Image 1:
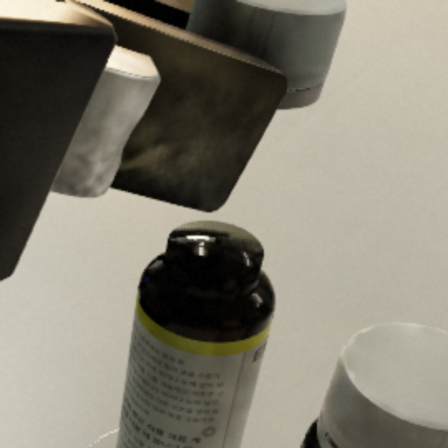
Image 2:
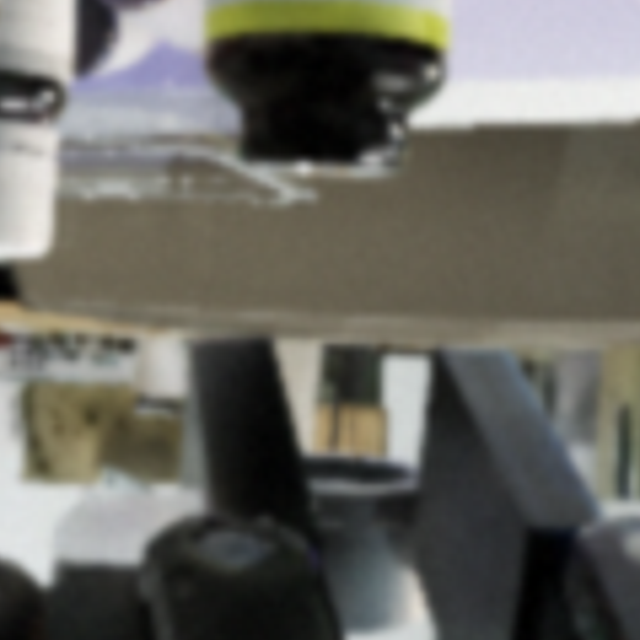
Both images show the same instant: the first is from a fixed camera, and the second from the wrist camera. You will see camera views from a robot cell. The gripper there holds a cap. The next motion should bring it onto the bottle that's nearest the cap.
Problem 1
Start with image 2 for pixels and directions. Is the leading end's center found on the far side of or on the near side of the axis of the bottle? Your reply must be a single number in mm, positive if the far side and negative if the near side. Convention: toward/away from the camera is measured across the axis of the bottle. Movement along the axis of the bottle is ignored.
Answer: +1.8

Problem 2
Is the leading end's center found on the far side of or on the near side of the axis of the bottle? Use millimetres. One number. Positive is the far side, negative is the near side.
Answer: +1.8

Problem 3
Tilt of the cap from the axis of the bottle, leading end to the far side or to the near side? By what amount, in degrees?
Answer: near side, 6°

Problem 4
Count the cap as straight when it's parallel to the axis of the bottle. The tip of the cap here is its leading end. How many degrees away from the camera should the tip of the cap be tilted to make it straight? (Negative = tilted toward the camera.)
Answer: 6°
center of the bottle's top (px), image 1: (215, 246)
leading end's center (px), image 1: (247, 80)
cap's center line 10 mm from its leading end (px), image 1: (266, 14)
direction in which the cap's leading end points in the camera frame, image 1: [-0.12, 0.81, 0.57]
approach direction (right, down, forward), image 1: [-0.02, 0.79, 0.61]
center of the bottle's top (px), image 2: (322, 166)
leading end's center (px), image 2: (327, 469)
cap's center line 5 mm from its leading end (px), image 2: (324, 521)
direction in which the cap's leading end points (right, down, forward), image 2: [0.05, -1.00, 0.00]
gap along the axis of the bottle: 28.7 mm
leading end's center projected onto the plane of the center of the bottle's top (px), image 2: (340, 169)
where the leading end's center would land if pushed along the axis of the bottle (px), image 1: (217, 238)

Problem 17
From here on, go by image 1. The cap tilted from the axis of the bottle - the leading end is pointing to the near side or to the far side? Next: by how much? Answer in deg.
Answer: near side, 4°

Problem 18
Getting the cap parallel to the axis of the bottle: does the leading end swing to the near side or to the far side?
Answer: far side
